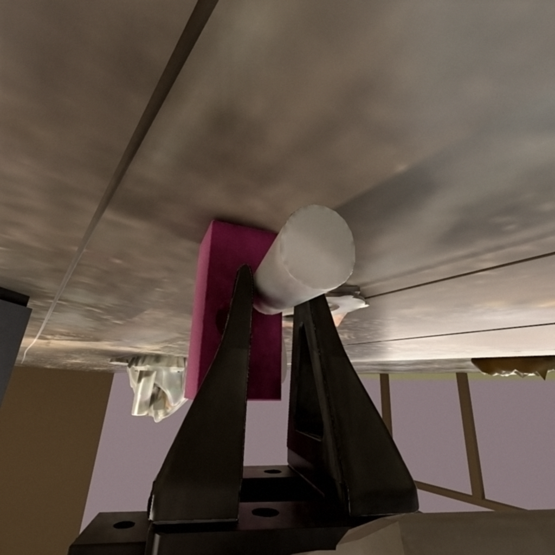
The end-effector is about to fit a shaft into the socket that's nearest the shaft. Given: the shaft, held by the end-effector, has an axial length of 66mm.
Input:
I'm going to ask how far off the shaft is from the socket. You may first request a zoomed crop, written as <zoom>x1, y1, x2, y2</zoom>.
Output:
<zoom>140, 150, 420, 430</zoom>
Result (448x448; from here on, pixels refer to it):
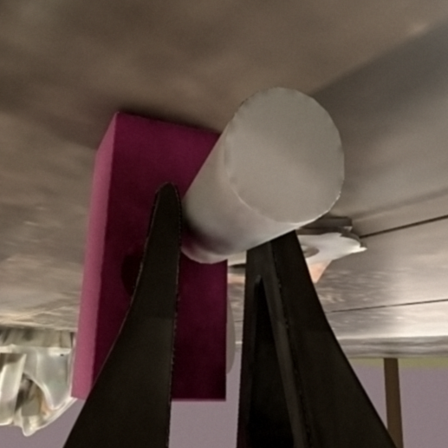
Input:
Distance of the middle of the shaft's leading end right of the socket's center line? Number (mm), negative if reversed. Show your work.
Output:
Leading end at (206, 227), socket at (156, 271)
Gap along the axis ≈ 17.7 mm
Pushed straight in, it lands at (184, 242)
Its miss has a component of 26.9 px right
Scale that way ≈ 3.27 px/mm
Offset = 26.9 / 3.27 = 8.2 mm
Answer: 8.2
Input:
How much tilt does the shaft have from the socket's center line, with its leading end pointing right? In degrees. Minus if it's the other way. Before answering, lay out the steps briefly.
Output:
Leading end at (206, 227)
50 mm back along its center line: (263, 181)
If it were straight, that would be at (307, 157)
The difference has a component of 42.8 px left
At about 4.93 px/mm, that's 42.8 / 4.93 = 8.7 mm
Its rear end leans asin(8.7 / 50) = 10° that way, so its leading end points right
Answer: 10
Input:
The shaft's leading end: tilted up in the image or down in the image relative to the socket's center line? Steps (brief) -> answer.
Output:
Leading end at (206, 227)
50 mm back along its center line: (263, 181)
If it were straight, that would be at (307, 157)
The difference has a component of 28.7 px down in the image
At about 5.18 px/mm, that's 28.7 / 5.18 = 5.5 mm
Its rear end leans asin(5.5 / 50) = 6° that way, so its leading end points up in the image
Answer: Up
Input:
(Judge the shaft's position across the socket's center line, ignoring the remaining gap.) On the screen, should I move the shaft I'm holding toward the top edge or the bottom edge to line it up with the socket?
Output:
bottom
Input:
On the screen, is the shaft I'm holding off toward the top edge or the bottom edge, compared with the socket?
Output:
top
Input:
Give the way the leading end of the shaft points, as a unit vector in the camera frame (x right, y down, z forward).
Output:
[-0.23, 0.20, 0.95]
